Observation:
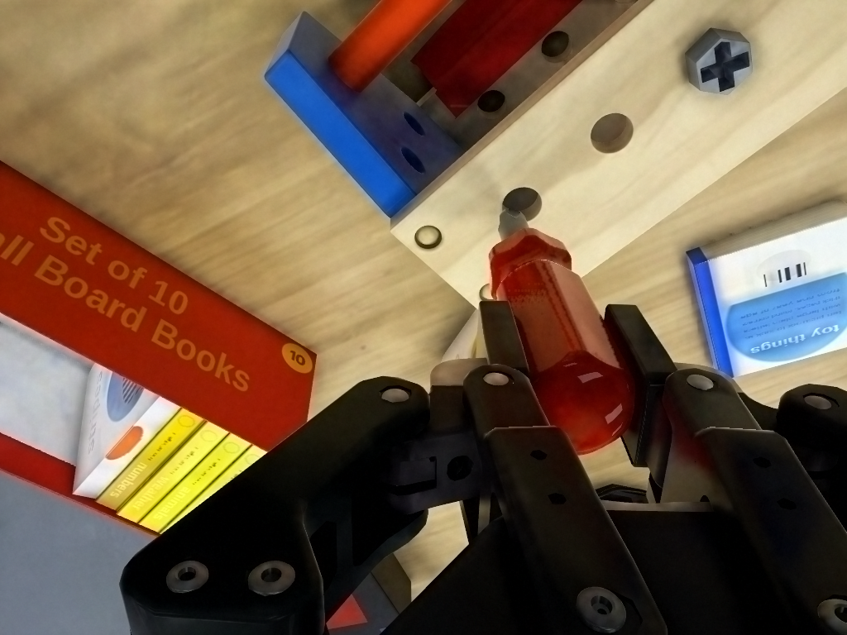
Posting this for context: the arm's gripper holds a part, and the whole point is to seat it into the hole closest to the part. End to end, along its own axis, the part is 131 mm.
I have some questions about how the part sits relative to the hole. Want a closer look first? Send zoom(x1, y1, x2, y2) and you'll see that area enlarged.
zoom(460, 160, 570, 270)
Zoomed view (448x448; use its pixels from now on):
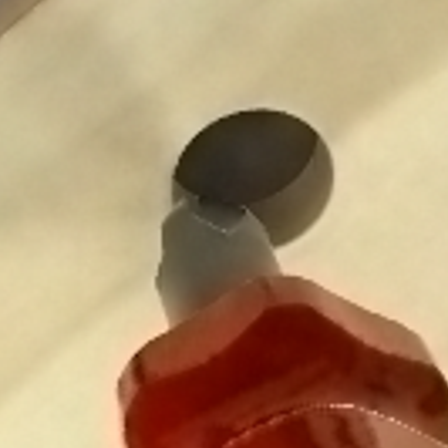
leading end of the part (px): (195, 215)
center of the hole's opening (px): (253, 183)
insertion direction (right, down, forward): [-0.02, -0.61, 0.80]
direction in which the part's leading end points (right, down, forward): [0.00, -0.44, 0.90]
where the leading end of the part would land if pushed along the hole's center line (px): (187, 181)
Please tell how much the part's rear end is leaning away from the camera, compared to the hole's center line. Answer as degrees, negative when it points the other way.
-11
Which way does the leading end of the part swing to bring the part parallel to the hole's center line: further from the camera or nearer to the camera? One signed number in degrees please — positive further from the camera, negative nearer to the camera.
-11
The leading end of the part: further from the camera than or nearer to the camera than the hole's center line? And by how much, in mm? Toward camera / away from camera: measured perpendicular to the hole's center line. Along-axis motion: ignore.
nearer, 2.0 mm
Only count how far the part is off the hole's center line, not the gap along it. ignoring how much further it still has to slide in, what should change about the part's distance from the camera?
make it farther
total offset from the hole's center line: 6.1 mm
